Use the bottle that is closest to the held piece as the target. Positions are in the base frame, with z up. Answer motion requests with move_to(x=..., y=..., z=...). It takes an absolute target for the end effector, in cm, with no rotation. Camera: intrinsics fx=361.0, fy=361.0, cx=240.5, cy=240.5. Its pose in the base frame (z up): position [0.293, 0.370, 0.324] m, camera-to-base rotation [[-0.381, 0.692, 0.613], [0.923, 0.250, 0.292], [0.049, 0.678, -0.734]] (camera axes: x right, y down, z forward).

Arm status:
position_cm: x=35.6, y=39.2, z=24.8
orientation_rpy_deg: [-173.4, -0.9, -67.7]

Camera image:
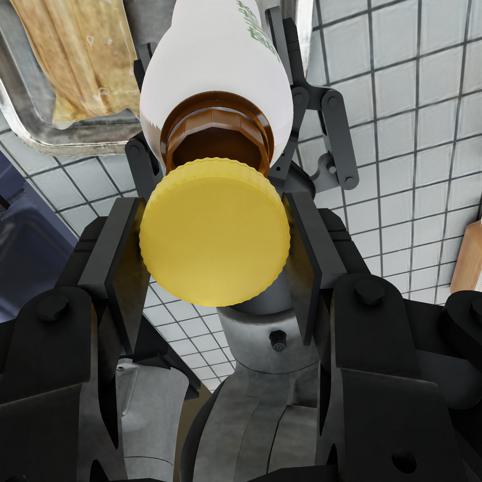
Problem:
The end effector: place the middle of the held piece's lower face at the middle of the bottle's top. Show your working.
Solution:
Now at x=35.6, y=39.2, z=24.8
Move by x=-0.3, y=-0.1, z=-2.3
x: 35.6 - 0.3 = 35.3
y: 39.2 - 0.1 = 39.1
z: 24.8 - 2.3 = 22.5
=> move_to(x=35.3, y=39.1, z=22.5)
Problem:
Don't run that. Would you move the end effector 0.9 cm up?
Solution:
move_to(x=35.6, y=39.2, z=25.7)
